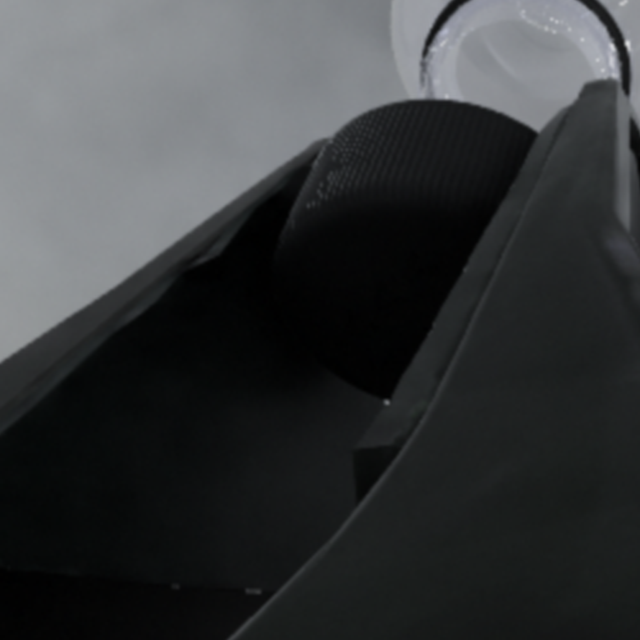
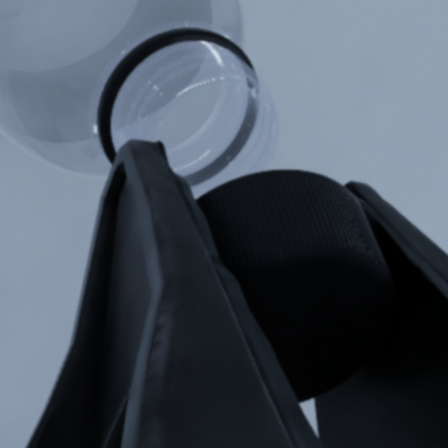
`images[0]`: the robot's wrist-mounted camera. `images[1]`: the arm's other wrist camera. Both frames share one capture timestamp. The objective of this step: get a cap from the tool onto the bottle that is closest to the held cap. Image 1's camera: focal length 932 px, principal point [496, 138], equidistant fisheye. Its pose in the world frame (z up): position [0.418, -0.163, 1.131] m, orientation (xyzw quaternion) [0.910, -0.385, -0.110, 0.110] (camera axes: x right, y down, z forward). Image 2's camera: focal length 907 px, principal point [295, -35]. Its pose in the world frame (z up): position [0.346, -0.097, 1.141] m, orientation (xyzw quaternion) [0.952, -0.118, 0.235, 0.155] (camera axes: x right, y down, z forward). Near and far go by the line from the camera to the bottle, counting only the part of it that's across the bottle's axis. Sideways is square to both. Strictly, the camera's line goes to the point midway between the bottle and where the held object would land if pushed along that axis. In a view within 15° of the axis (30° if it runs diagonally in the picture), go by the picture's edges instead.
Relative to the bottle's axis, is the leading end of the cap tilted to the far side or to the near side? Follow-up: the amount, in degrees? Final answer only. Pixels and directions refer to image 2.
Near side, 3 degrees
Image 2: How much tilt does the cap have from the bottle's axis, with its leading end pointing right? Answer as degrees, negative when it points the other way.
19
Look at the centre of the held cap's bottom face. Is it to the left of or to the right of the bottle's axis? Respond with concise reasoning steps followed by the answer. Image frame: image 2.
Leading end at [262, 252], bottle at [215, 144]
Gap along the axis ≈ 29.5 mm
Pushed straight on, it lands at [181, 161]
Its miss has a component of 36.9 px left
Scale that way ≈ 6.17 px/mm
Offset = 36.9 / 6.17 = 6.0 mm
So: Left
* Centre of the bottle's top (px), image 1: [516, 102]
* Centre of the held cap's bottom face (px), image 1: [450, 220]
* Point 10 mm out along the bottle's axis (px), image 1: [508, 122]
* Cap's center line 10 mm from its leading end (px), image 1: [430, 288]
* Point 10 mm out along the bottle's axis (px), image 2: [241, 169]
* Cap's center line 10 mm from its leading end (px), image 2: [280, 311]
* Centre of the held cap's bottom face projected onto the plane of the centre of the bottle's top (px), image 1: [486, 138]
